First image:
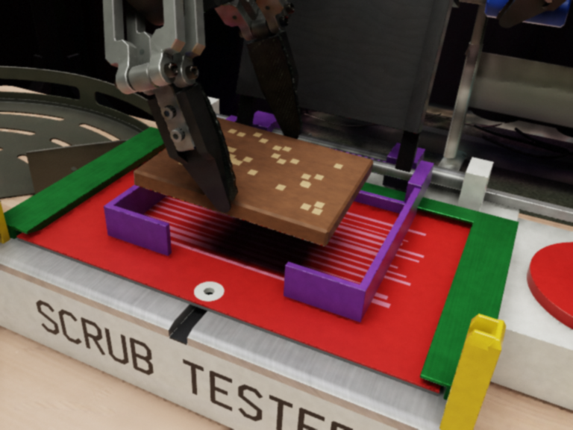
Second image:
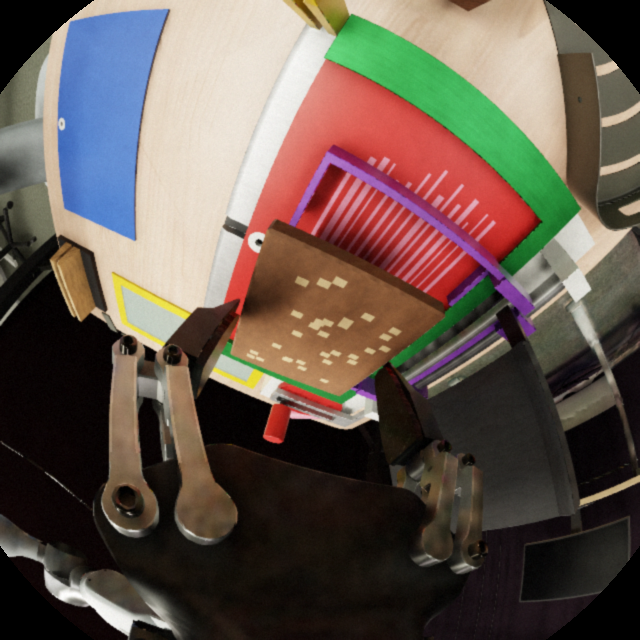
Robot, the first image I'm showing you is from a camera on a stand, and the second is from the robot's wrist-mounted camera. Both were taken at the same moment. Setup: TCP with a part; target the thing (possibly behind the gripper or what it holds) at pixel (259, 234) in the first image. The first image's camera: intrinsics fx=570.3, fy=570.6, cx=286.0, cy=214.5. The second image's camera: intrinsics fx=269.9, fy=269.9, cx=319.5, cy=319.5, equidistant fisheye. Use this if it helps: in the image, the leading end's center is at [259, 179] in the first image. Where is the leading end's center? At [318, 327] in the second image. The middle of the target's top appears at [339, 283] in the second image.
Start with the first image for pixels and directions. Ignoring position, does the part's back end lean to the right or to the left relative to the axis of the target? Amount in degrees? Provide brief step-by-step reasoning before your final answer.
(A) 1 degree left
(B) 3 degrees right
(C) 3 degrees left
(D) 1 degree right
Leading end at [259, 179]
10 mm back along its center line: [260, 162]
If it were straight, that would be at [259, 162]
The difference has a component of 1.1 px to the right
At about 1.93 px/mm, that's 1.1 / 1.93 = 0.6 mm
Its back end leans asin(0.6 / 10) = 3° that way, so its leading end points to the left
Final answer: B

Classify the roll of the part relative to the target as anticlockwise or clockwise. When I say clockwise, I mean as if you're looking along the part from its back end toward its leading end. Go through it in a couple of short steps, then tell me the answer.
Across its leading end, its midline runs from [175, 154] to [350, 207]
Matched to the target, that would run from [178, 152] to [349, 209]
So it's rolled about 3° anticlockwise
Final answer: anticlockwise

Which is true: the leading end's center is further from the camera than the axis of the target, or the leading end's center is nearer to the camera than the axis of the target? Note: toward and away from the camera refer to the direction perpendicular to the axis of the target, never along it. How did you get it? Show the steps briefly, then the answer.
The first image: leading end at [259, 179], target at [259, 234]
The second image: leading end at [318, 327], target at [339, 283]
Let g be the gap along the axis, d the offset away from the first image's camera, and s the offset to the right in the first image
s ≈ -1.1 mm
In the first image it looks 29.3 mm out along the axis: 0.82 g + 0.57 d = 29.3
In the second image it looks -6.1 mm across the axis (right is positive): 0.99 d + 0.1 s = -6.1
Solving: g = 39.9 mm, d = -6.1 mm
Final answer: nearer

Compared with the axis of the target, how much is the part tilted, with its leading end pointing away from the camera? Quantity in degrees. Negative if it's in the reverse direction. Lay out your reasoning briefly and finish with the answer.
Leading end at [259, 179]
10 mm back along its center line: [260, 162]
If it were straight, that would be at [259, 162]
The difference has a component of 0.1 px nearer to the camera
At about 0.9 px/mm, that's 0.1 / 0.9 = 0.1 mm
Its back end leans asin(0.1 / 10) = 1° that way, so its leading end points further from the camera
Final answer: 1
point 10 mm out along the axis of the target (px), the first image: [260, 220]
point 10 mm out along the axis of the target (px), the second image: [337, 293]
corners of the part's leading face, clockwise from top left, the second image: [275, 216], [444, 302], [342, 385], [234, 343]
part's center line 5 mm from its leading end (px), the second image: [317, 334]
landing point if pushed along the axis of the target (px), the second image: [330, 280]
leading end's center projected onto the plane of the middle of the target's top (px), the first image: [257, 240]
